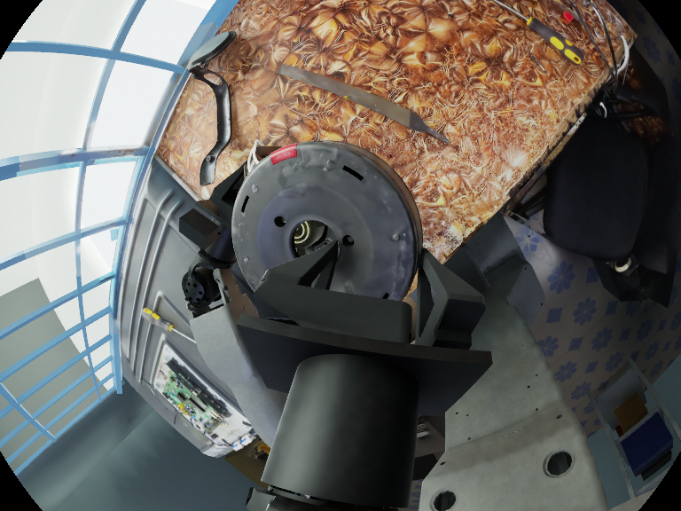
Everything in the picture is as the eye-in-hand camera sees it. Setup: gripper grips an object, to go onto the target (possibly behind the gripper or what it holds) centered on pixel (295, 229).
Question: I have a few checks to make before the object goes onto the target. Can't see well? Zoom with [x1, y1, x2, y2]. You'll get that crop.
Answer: [190, 120, 450, 380]
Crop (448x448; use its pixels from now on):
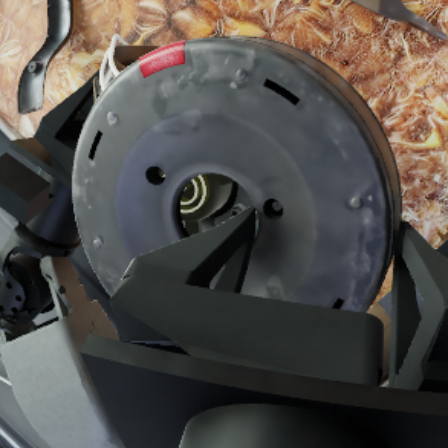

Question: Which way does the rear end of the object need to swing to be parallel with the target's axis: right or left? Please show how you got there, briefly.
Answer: Leading end at [234, 203]
30 mm back along its center line: [206, 224]
If it were straight, that would be at [210, 221]
The difference has a component of 4.4 px left
At about 2.27 px/mm, that's 4.4 / 2.27 = 1.9 mm
Its rear end leans asin(1.9 / 30) = 4° that way, so its leading end points right
Final answer: right

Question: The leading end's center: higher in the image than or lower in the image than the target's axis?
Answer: lower

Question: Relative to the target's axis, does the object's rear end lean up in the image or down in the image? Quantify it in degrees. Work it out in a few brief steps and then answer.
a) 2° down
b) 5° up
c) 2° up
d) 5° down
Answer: Leading end at [234, 203]
30 mm back along its center line: [206, 224]
If it were straight, that would be at [210, 221]
The difference has a component of 2.7 px down in the image
At about 2.33 px/mm, that's 2.7 / 2.33 = 1.2 mm
Its rear end leans asin(1.2 / 30) = 2° that way, so its leading end points up in the image
Final answer: a

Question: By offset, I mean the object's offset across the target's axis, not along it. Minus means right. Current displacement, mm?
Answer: -30.8 mm

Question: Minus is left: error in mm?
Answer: 30.8 mm

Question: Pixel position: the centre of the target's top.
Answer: [183, 188]

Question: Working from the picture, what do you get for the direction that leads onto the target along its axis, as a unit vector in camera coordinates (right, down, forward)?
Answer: [0.27, -0.31, 0.91]

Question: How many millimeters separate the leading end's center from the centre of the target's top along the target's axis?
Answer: 10.2 mm

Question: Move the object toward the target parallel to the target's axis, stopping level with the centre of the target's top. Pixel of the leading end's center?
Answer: [240, 198]

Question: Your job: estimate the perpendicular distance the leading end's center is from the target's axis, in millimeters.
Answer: 30.9 mm
